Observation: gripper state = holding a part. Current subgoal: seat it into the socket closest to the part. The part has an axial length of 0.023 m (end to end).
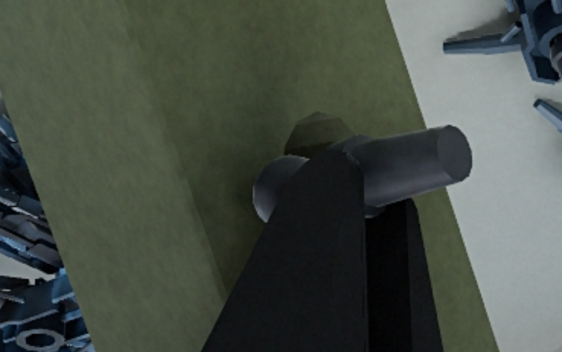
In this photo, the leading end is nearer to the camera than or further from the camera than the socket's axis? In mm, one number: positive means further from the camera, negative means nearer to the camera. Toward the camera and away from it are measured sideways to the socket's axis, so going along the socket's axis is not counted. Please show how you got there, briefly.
Leading end at (264, 200), socket at (326, 173)
Gap along the axis ≈ 2.9 mm
Pushed straight in, it lands at (243, 203)
Its miss has a component of 85.8 px nearer to the camera
Scale that way ≈ 6.85 px/mm
Offset = 85.8 / 6.85 = 12.5 mm
So: -12.5
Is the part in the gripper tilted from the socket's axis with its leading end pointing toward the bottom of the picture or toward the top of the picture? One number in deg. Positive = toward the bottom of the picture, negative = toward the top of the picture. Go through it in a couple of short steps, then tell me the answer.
Leading end at (264, 200)
20 mm back along its center line: (426, 160)
If it were straight, that would be at (430, 180)
The difference has a component of 19.8 px toward the top of the picture
At about 11.96 px/mm, that's 19.8 / 11.96 = 1.7 mm
Its rear end leans asin(1.7 / 20) = 5° that way, so its leading end points toward the bottom of the picture
So: 5
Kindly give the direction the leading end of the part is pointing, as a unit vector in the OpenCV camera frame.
[-0.71, 0.25, 0.66]
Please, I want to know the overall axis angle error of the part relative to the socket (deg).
5°
